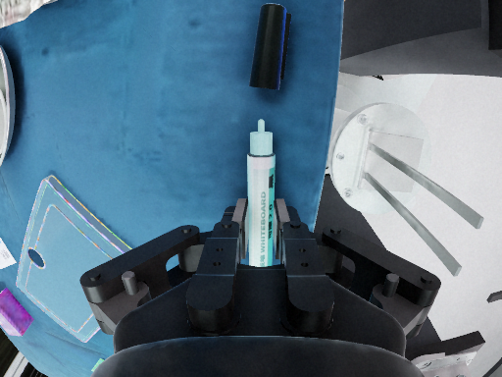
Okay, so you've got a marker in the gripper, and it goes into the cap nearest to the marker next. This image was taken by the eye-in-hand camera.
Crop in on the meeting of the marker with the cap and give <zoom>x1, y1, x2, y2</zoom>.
<zoom>180, 60, 320, 200</zoom>
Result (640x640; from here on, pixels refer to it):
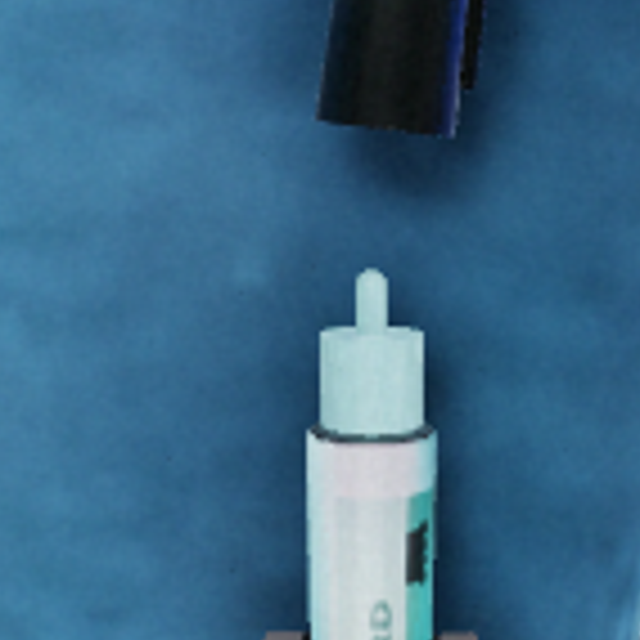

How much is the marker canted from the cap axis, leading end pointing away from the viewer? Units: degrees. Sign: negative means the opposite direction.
1

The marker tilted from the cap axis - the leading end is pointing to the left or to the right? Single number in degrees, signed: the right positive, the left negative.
-7

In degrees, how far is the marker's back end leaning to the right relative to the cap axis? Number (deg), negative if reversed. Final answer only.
7

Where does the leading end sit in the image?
(371, 269)

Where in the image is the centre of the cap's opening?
(384, 129)

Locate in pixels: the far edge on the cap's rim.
(384, 129)

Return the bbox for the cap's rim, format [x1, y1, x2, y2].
[324, 122, 443, 136]

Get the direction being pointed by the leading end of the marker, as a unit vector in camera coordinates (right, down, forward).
[-0.01, -0.93, -0.36]

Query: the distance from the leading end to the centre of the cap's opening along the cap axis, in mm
17.2 mm

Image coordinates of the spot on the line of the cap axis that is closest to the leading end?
(367, 271)

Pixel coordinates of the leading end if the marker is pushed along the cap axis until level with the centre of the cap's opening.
(388, 130)

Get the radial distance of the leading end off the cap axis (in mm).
2.2 mm
